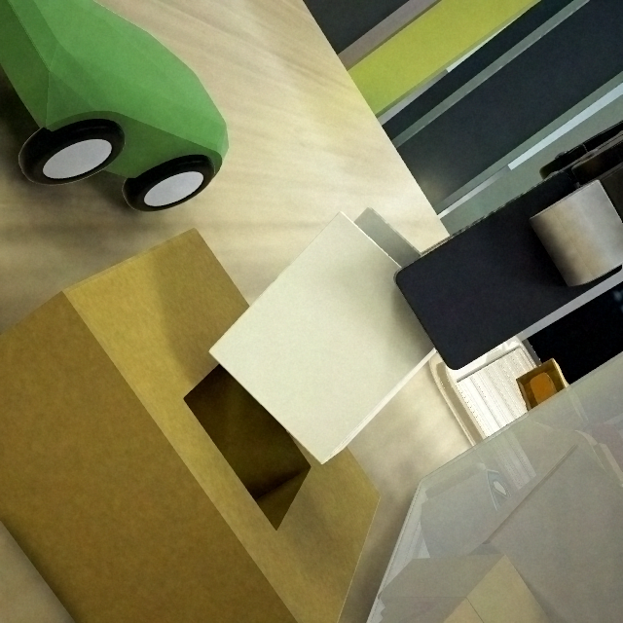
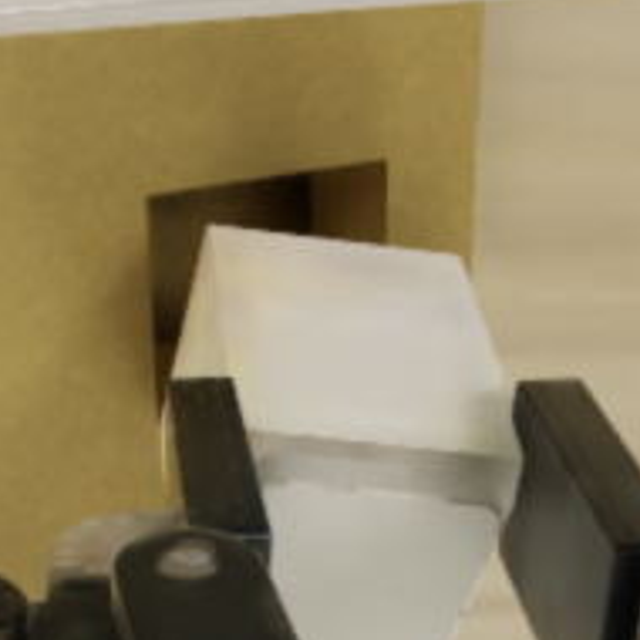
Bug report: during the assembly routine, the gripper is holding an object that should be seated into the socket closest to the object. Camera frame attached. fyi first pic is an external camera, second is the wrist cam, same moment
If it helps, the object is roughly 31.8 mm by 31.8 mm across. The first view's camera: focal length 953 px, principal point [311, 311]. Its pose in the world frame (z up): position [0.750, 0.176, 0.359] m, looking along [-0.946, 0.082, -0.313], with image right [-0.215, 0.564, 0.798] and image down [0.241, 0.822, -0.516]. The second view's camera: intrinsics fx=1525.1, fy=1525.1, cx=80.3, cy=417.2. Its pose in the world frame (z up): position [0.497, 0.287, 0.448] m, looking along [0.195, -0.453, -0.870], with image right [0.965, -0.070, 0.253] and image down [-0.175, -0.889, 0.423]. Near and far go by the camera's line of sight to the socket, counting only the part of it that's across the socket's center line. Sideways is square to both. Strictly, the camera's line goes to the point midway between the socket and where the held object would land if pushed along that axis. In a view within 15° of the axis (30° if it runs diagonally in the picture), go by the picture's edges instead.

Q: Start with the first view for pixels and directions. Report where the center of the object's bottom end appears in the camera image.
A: [279, 404]
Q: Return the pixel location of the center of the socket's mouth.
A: [252, 435]
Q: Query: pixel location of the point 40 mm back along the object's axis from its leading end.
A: [409, 266]
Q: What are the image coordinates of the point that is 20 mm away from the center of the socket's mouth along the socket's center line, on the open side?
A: [326, 390]
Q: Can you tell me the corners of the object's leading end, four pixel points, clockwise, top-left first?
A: [207, 351], [243, 352], [342, 450], [321, 465]
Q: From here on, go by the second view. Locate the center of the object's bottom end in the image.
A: [303, 342]
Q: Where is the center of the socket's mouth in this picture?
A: [270, 295]
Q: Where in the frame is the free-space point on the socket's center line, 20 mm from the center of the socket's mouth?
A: [329, 354]
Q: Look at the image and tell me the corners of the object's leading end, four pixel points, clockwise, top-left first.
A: [206, 222], [461, 254], [389, 448], [159, 423]
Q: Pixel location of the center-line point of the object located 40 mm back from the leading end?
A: [348, 564]
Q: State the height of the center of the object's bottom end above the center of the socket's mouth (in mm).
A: 9.7 mm
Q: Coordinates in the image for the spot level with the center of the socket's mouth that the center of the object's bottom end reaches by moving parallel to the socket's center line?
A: [276, 315]
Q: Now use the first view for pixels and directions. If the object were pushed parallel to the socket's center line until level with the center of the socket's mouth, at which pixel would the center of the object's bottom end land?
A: [243, 425]
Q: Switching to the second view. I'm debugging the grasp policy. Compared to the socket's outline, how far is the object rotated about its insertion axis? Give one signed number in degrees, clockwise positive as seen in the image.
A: 11°
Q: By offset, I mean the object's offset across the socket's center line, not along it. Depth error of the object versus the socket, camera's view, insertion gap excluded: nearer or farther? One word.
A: farther
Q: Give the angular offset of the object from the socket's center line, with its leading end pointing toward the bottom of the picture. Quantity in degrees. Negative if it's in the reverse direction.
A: -20
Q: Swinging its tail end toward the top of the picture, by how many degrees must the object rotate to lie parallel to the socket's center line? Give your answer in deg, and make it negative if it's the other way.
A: 20
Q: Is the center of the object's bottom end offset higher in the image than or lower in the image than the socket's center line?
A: Lower
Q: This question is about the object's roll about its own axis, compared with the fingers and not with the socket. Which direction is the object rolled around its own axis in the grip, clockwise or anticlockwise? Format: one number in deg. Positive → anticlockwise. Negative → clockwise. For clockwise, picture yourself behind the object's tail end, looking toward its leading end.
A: -10
